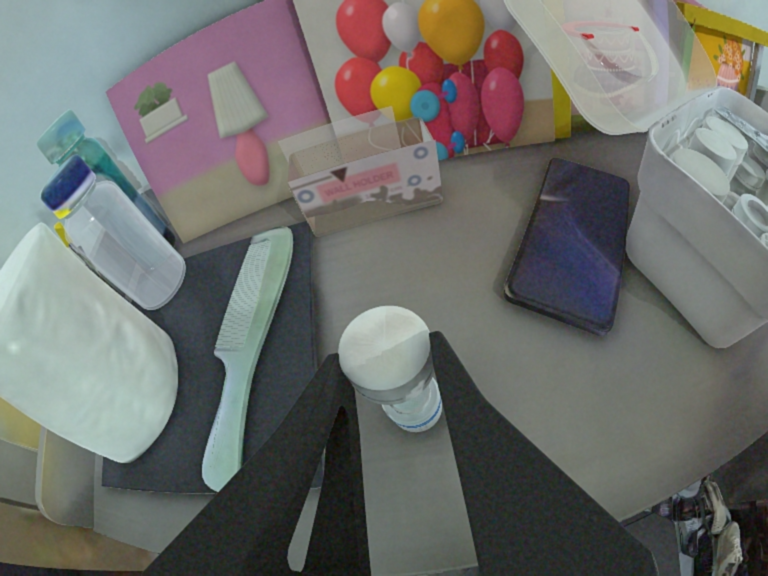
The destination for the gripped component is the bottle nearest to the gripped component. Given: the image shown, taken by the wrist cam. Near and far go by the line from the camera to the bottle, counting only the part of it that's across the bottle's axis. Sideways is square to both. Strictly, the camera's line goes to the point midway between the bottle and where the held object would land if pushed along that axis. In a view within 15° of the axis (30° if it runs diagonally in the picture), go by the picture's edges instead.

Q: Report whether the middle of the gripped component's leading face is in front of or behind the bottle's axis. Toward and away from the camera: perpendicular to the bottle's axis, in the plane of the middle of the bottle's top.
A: In front

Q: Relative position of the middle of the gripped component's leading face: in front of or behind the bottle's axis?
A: In front

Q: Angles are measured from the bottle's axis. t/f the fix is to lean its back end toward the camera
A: true

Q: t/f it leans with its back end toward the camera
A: false

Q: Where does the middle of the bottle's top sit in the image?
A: (407, 390)

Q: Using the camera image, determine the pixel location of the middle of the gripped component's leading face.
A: (391, 362)

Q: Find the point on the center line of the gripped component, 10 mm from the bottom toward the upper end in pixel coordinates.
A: (384, 348)

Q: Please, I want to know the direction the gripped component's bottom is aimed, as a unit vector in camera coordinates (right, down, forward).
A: [0.22, 0.58, 0.79]

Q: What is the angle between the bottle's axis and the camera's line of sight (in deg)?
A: 17°

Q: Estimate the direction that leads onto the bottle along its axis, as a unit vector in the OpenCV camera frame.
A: [0.21, 0.52, 0.83]

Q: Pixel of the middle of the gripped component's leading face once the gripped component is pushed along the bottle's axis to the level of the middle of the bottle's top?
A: (414, 401)
